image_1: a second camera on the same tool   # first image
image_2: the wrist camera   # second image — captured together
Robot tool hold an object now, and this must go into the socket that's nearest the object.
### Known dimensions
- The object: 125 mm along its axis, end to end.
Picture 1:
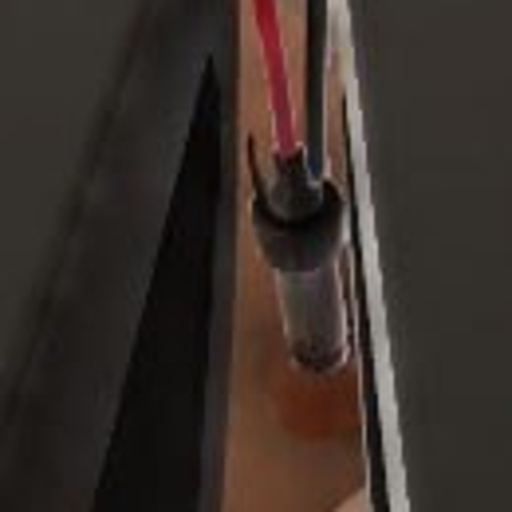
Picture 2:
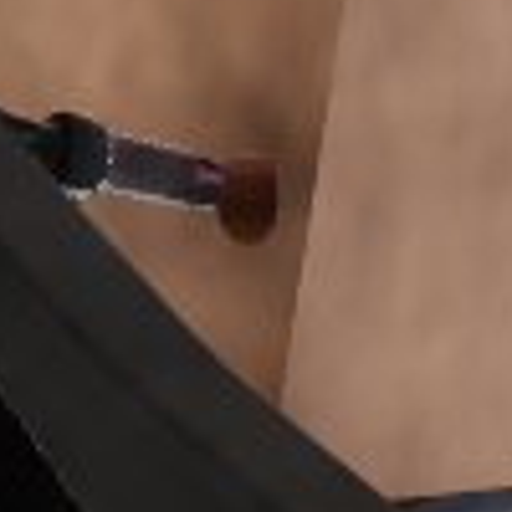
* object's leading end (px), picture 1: [320, 358]
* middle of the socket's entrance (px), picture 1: [326, 391]
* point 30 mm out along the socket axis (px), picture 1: [268, 128]
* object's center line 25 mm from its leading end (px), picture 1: [279, 68]
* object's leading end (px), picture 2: [215, 185]
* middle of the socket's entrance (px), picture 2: [248, 196]
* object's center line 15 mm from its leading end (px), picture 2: [48, 145]
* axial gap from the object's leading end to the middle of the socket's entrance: 2.8 mm
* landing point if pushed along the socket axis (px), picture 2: [243, 185]
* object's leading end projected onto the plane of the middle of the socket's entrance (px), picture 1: [324, 378]
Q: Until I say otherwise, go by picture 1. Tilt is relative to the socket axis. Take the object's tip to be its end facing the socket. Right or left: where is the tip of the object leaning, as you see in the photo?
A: left
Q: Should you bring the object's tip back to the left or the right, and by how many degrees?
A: The right, 3°
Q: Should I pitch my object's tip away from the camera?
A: Yes.
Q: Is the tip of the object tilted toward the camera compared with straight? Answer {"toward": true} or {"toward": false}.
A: {"toward": true}
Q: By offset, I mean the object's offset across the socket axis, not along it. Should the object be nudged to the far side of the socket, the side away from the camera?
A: No
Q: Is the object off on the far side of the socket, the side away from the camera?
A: Yes
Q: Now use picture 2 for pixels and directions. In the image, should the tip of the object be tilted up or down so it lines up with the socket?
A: up
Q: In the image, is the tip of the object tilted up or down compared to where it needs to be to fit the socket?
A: down
